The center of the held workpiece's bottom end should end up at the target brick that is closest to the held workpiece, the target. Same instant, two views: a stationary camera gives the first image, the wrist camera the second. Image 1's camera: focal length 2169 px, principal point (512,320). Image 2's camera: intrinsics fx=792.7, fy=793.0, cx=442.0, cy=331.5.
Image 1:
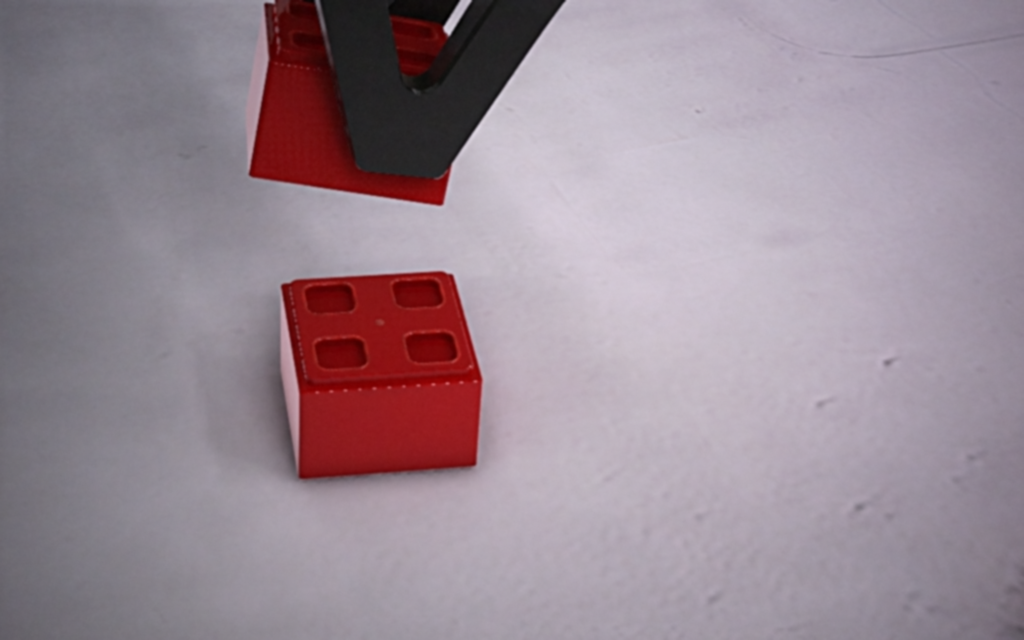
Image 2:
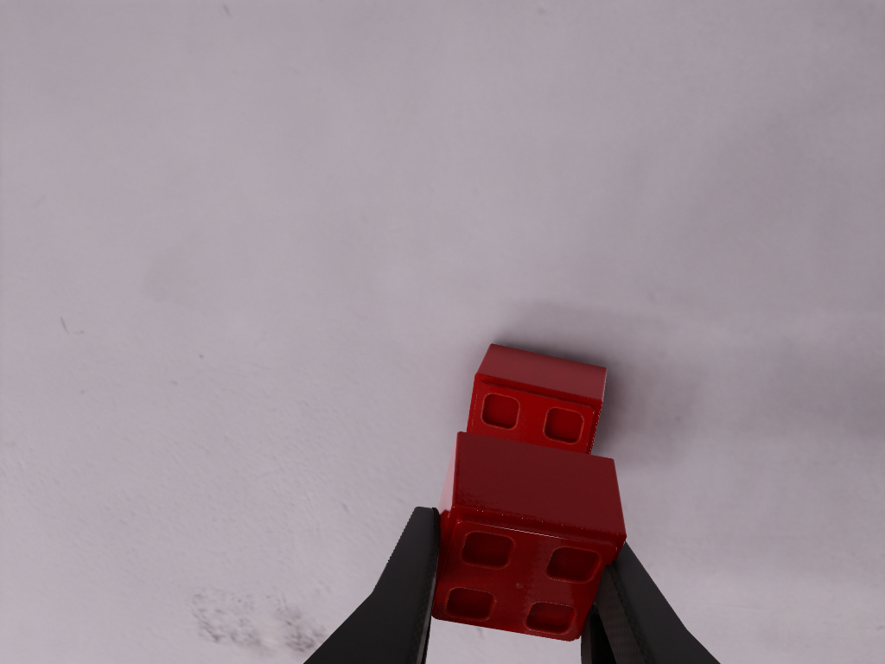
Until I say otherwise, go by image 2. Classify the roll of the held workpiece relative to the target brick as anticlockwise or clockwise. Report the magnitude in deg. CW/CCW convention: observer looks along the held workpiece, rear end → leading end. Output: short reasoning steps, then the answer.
Across its leading end, its midline runs from (443,486) to (592,512)
Matched to the target brick, that would run from (442,491) to (594,508)
So it's rolled about 5° clockwise
Answer: 5° clockwise
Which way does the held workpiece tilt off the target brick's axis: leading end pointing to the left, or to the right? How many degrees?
12° left
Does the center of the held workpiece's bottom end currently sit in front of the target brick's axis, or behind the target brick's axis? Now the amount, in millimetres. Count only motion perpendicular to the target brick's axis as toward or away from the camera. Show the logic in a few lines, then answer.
Image 2: leading end at (518,499), target brick at (526,445)
Image 1: leading end at (341,157), target brick at (379,322)
Let g be the gap along the axis, d the offset away from image 2's camera, and s the offset to the right in image 2
s ≈ 1.5 mm
In image 2 it looks 10.9 mm out along the axis: 0.52 g + 0.86 d - 0.01 s = 10.9
In image 1 it looks 26.6 mm out along the axis: 0.8 g + 0.05 d + 0.6 s = 26.6
Solving: g = 32.6 mm, d = -7.0 mm
Answer: 7.0 mm in front
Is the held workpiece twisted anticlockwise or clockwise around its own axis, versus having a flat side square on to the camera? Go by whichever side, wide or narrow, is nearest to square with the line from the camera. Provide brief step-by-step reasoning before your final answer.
Across its leading end, its midline runs from (443,486) to (592,512)
Square to the camera, that would run from (442,499) to (595,499)
So it's rolled about 14° clockwise
Answer: clockwise
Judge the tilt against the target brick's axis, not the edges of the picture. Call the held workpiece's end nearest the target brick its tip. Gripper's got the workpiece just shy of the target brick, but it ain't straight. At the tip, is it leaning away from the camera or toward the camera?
Toward
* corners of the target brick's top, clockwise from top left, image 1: (287,278), (448,268), (475,368), (306,379)
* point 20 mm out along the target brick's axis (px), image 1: (382,226)
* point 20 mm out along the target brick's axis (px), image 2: (513,490)
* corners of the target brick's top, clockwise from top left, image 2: (477,381), (596,408), (573,507), (462,480)
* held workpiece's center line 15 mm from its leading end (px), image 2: (519,559)
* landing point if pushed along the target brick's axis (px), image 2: (539,423)
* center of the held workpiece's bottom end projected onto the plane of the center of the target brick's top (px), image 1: (338,317)
